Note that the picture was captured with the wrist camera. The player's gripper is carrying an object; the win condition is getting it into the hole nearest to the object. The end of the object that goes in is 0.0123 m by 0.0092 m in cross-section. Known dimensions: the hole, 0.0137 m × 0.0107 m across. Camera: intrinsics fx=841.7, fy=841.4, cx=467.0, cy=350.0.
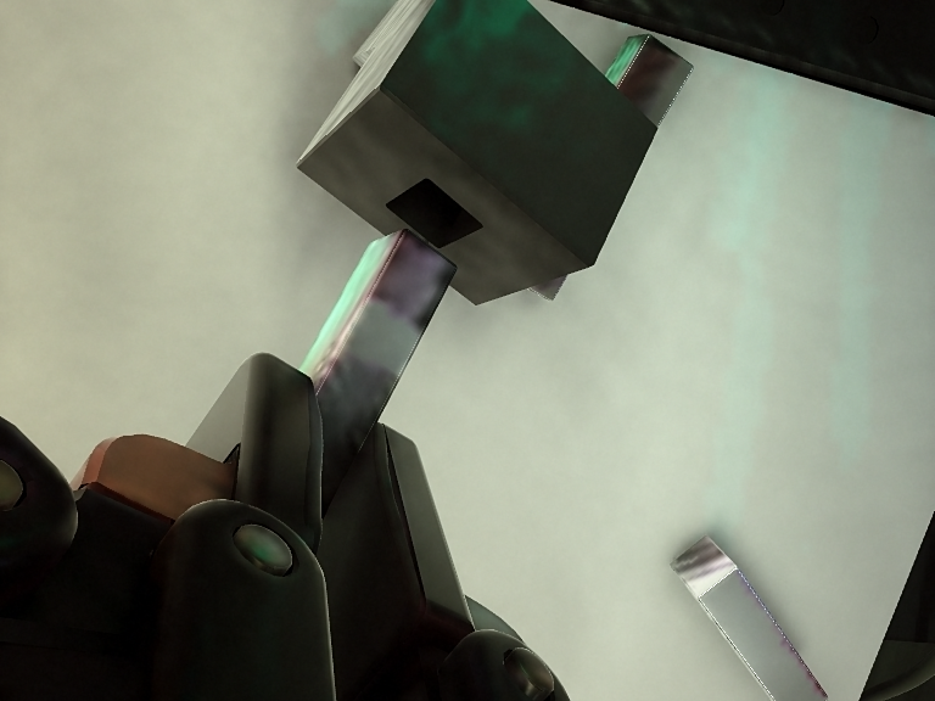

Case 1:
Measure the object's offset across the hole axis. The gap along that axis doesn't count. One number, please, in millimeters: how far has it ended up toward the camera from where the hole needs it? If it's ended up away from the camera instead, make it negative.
+3.9 mm

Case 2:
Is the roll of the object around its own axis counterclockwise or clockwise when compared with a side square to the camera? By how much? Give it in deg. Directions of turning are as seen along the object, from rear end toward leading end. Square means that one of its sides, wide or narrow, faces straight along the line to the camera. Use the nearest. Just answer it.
Clockwise, 17°

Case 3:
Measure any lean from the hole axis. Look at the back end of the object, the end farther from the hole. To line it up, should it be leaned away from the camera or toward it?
Toward it

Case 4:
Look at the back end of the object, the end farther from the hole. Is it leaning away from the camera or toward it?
Away
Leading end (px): [414, 253]
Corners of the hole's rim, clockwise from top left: [383, 205], [426, 177], [486, 226], [438, 249]
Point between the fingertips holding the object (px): [295, 456]
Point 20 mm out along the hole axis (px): [367, 329]
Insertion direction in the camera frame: [0.42, -0.82, 0.38]

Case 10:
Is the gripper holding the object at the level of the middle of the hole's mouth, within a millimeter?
No
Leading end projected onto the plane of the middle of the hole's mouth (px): [442, 204]
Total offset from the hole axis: 3.9 mm
